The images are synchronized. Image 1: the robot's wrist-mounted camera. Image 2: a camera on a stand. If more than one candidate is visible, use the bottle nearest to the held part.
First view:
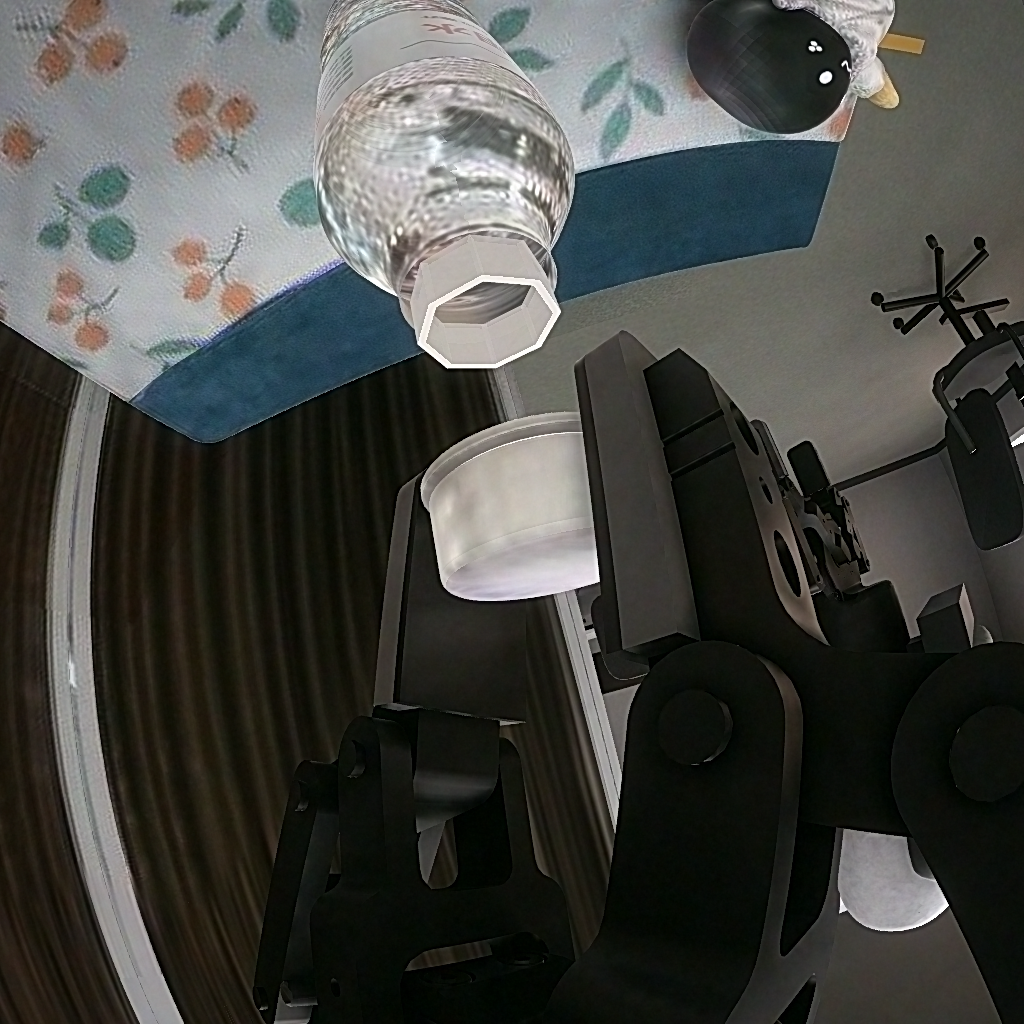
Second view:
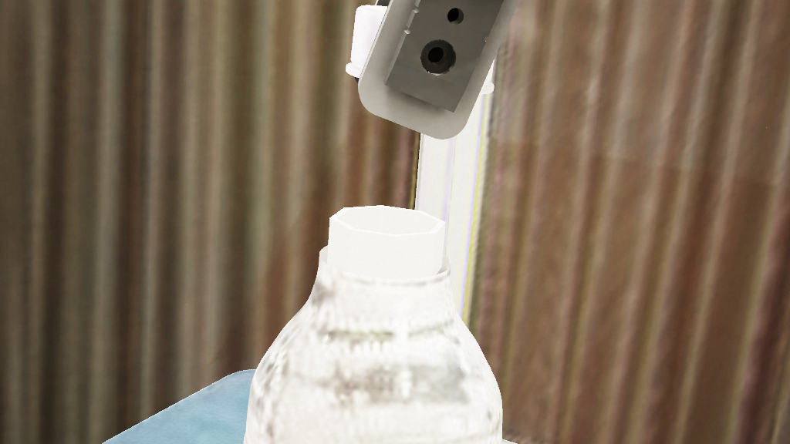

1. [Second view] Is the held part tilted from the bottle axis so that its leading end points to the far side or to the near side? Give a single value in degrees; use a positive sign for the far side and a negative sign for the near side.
-1

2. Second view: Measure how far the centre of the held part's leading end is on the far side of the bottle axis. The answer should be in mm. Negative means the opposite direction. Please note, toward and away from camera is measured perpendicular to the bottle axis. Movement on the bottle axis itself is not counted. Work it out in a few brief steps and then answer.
The second view: leading end at [419, 81], bottle at [388, 219]
The first view: leading end at [534, 474], bottle at [489, 326]
Let g be the gap along the axis, d the offset away from the second view's camera, and s the offset to the right in the second view
s ≈ 4.3 mm
In the second view it looks 29.8 mm out along the axis: 0.96 g + 0.26 d = 29.8
In the first view it looks 0.3 mm across the axis (right is positive): -0.86 d - 0.51 s = 0.3
Solving: g = 31.8 mm, d = -2.9 mm
Final answer: -2.9

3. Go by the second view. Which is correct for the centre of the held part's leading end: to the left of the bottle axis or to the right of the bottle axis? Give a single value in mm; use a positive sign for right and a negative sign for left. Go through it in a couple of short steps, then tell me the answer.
Leading end at [419, 81], bottle at [388, 219]
Gap along the axis ≈ 31.6 mm
Pushed straight on, it lands at [407, 224]
Its miss has a component of 19.4 px right
Scale that way ≈ 4.53 px/mm
Offset = 19.4 / 4.53 = 4.3 mm
Final answer: 4.3

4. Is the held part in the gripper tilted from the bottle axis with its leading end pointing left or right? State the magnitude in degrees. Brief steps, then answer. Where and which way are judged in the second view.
Leading end at [419, 81]
10 mm back along its center line: [426, 33]
If it were straight, that would be at [423, 33]
The difference has a component of 2.7 px right
At about 4.79 px/mm, that's 2.7 / 4.79 = 0.6 mm
Its back end leans asin(0.6 / 10) = 3° that way, so its leading end points left
Final answer: left, 3°

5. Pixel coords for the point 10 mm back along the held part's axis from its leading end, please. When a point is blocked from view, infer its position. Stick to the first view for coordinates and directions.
[550, 543]

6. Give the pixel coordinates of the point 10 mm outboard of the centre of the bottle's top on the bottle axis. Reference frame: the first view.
[502, 371]

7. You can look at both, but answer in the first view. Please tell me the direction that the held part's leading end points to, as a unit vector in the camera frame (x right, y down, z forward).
[-0.19, -0.91, 0.36]

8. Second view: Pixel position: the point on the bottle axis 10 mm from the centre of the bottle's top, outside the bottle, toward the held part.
[391, 176]

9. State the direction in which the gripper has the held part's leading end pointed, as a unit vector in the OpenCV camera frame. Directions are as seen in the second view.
[-0.13, 0.96, 0.25]

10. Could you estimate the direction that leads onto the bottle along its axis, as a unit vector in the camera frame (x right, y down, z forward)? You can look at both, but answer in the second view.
[-0.08, 0.96, 0.27]

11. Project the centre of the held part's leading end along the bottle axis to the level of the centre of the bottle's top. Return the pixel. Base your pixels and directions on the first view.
[485, 307]

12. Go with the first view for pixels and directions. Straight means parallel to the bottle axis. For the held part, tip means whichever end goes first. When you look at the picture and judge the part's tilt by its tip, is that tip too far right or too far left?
The tip is too far right.

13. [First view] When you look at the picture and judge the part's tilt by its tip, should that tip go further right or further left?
The tip should go further left.
